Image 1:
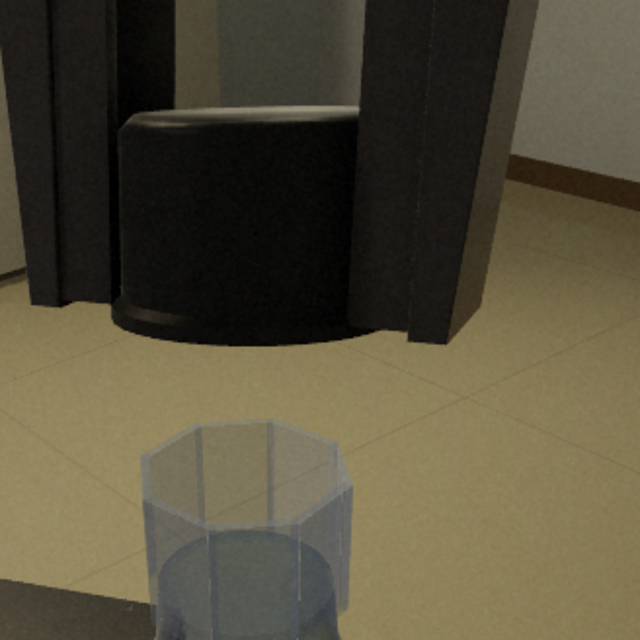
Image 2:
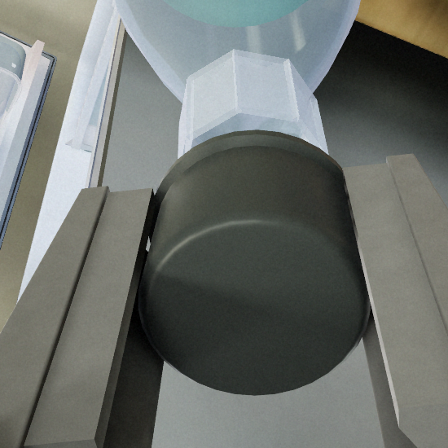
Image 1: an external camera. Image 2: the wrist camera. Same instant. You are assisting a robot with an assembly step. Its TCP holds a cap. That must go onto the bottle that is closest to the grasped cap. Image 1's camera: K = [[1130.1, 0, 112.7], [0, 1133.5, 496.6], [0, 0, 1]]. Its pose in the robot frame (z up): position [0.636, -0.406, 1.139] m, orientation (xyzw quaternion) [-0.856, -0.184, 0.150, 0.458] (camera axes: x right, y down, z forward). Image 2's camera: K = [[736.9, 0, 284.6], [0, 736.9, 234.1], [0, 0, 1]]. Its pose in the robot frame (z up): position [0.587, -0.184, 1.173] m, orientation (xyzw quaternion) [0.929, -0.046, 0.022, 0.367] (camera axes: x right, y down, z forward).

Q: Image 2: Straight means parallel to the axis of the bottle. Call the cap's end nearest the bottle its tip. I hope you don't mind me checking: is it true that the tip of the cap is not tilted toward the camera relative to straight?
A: Yes
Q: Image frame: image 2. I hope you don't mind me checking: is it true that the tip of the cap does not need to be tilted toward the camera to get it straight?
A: No
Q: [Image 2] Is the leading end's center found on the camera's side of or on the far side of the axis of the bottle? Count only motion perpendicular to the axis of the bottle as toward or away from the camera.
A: camera's side
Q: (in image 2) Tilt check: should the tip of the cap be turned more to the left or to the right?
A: left
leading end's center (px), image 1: [251, 314]
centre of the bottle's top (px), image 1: [243, 468]
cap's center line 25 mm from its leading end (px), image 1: [254, 119]
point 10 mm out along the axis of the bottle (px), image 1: [241, 407]
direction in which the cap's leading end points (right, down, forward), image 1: [0.03, 0.94, 0.35]
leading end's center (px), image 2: [256, 228]
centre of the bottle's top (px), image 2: [253, 170]
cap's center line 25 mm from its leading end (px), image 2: [254, 313]
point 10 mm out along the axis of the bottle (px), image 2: [255, 202]
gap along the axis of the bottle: 22.1 mm
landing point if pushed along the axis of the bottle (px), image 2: [251, 154]
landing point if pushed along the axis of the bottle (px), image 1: [254, 454]
